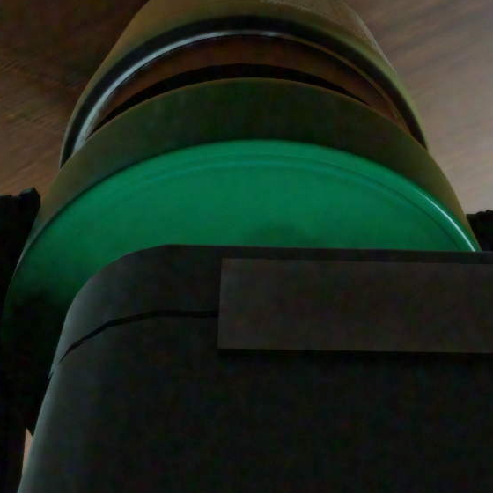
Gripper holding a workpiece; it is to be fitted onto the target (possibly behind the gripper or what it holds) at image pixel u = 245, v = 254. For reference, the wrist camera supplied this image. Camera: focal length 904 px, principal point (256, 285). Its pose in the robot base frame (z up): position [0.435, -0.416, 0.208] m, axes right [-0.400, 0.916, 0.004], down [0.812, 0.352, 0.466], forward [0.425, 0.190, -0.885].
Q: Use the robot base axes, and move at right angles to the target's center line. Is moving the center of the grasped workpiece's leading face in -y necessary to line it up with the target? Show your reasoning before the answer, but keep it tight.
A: Move right ≈ -0.9 mm, along [-0.39, 0.92, 0.00]
Move away from the camera ≈ -3.4 mm, along [0.92, 0.39, 0.00]
y: -0.9 × 0.92 + -3.4 × 0.39 = -2.2 mm
Final answer: yes
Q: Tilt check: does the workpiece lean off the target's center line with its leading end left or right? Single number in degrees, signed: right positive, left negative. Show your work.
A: Leading end at (250, 285)
10 mm back along its center line: (251, 324)
If it were straight, that would be at (250, 318)
The difference has a component of 1.2 px right
At about 7.01 px/mm, that's 1.2 / 7.01 = 0.2 mm
Its rear end leans asin(0.2 / 10) = 1° that way, so its leading end points left
Final answer: -1
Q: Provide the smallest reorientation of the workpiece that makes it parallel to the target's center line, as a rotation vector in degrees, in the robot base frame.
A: [3, -5, 0]
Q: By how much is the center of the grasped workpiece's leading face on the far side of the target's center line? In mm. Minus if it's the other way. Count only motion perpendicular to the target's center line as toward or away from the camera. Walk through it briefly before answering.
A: Leading end at (250, 285), target at (245, 254)
Gap along the axis ≈ 3.7 mm
Pushed straight on, it lands at (250, 274)
Its miss has a component of 20.0 px away from the camera
Scale that way ≈ 5.78 px/mm
Offset = 20.0 / 5.78 = 3.5 mm
Final answer: +3.5
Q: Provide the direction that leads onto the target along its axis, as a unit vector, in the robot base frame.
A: [0.00, 0.00, -1.00]
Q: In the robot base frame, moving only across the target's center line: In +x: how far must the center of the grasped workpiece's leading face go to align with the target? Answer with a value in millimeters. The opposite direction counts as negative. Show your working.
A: Move right ≈ -0.9 mm, along [-0.39, 0.92, 0.00]
Move away from the camera ≈ -3.4 mm, along [0.92, 0.39, 0.00]
x: -0.9 × -0.39 + -3.4 × 0.92 = -2.8 mm
Final answer: -2.8
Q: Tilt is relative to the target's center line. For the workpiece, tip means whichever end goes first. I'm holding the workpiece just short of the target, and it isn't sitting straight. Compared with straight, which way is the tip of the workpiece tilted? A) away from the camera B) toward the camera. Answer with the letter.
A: B
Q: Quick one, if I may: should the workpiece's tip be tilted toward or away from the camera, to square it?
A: Away
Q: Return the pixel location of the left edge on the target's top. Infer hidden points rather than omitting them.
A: (50, 253)
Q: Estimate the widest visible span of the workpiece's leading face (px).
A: 440 px
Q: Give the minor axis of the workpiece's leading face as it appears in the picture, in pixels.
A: 366 px
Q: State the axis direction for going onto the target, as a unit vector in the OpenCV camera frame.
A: [0.00, -0.47, 0.88]
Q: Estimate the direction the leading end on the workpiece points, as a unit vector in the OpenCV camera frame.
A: [-0.02, -0.56, 0.83]
